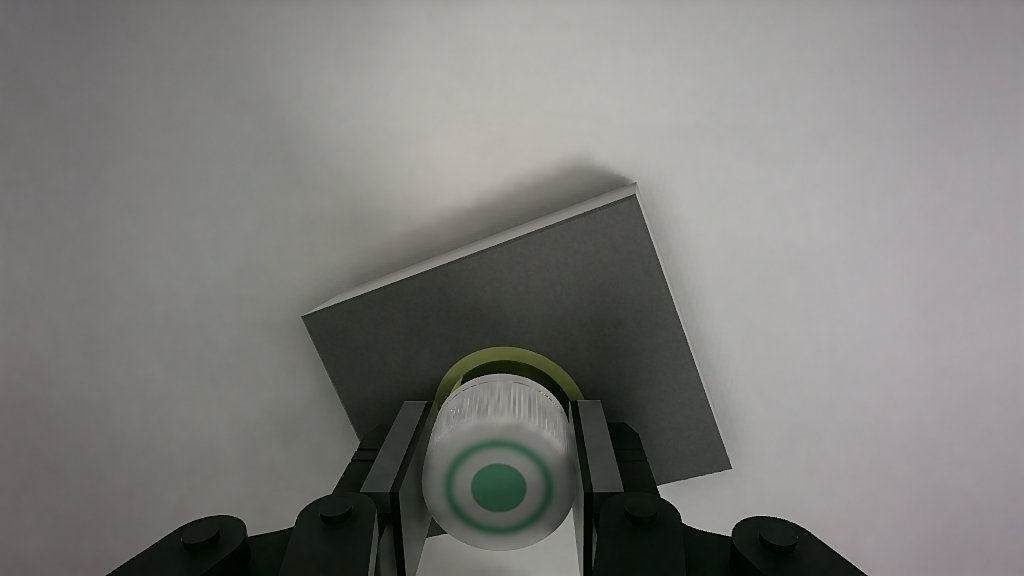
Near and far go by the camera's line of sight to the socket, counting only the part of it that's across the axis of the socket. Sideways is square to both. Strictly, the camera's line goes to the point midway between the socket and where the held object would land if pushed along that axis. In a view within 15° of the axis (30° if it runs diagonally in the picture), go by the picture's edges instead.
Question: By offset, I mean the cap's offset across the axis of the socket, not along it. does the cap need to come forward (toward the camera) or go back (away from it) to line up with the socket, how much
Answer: back, 4 mm
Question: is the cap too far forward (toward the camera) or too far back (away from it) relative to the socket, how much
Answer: too far forward, 4 mm
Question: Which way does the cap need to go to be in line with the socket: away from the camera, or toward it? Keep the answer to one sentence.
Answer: It needs to go away from the camera.
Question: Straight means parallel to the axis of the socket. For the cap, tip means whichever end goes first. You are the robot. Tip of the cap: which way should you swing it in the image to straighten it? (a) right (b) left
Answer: a
